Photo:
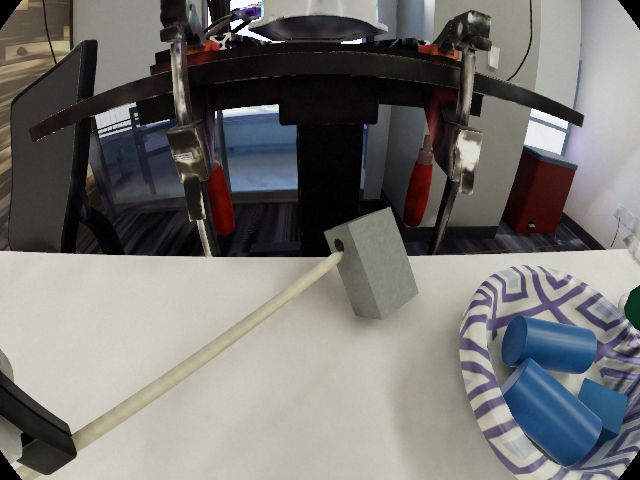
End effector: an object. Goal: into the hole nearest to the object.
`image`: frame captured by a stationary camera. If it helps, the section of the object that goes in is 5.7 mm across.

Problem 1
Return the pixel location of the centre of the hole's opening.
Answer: (339, 245)
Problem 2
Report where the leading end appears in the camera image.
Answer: (341, 253)
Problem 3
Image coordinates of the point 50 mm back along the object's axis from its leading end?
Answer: (272, 305)
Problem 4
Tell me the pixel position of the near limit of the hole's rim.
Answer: (343, 243)
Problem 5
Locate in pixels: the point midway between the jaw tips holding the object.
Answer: (57, 452)
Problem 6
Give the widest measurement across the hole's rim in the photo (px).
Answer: 16 px
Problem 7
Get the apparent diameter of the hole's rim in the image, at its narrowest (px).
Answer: 8 px
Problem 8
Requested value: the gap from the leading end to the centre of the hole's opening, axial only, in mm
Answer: 1.9 mm
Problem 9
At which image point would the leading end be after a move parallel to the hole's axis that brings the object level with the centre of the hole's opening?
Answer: (344, 251)
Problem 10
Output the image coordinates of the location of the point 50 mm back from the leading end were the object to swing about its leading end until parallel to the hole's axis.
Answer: (257, 292)
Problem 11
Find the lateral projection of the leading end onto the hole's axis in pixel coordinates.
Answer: (336, 246)
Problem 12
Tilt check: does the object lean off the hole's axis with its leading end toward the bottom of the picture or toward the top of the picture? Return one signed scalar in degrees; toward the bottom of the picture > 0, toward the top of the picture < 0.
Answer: -9
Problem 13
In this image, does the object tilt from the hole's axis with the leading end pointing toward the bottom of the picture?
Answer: No
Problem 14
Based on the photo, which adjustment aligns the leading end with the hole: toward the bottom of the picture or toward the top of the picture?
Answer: Up
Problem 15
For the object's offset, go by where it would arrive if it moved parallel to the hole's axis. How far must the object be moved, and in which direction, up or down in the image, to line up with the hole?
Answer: 4.3 mm up
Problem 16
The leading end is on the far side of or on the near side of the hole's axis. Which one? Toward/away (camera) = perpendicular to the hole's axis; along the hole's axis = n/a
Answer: Near side
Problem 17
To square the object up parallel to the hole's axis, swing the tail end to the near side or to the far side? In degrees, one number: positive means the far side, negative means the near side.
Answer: +11
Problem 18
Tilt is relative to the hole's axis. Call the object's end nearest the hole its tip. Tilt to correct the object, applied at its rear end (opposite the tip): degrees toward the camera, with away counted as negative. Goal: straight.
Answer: -11°
